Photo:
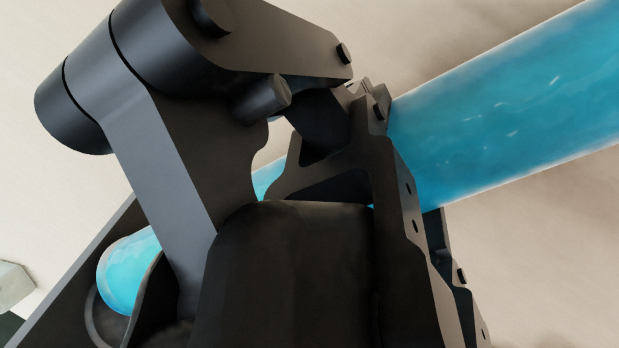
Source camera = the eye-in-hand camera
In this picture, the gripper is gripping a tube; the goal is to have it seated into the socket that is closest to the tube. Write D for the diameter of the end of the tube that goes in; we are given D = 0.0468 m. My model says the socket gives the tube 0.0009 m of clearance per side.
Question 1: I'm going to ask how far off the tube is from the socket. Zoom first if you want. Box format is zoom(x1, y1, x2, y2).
zoom(0, 128, 220, 348)
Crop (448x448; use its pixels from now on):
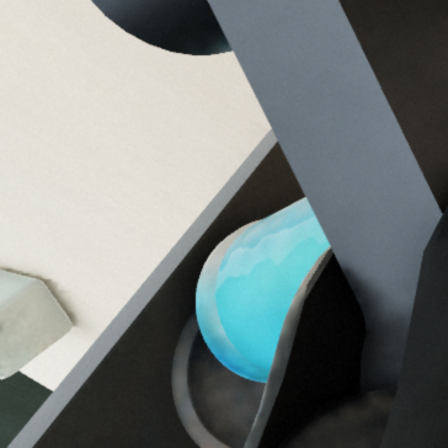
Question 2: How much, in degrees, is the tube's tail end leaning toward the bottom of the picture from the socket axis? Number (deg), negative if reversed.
-1
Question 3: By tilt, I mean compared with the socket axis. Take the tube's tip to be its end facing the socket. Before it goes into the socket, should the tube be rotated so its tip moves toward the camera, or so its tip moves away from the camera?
It should be rotated so its tip moves away from the camera.
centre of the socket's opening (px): (279, 359)
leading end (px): (275, 299)
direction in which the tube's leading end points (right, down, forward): [-0.83, 0.40, 0.39]
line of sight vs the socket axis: 28°
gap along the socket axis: 4 mm
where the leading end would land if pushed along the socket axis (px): (267, 303)
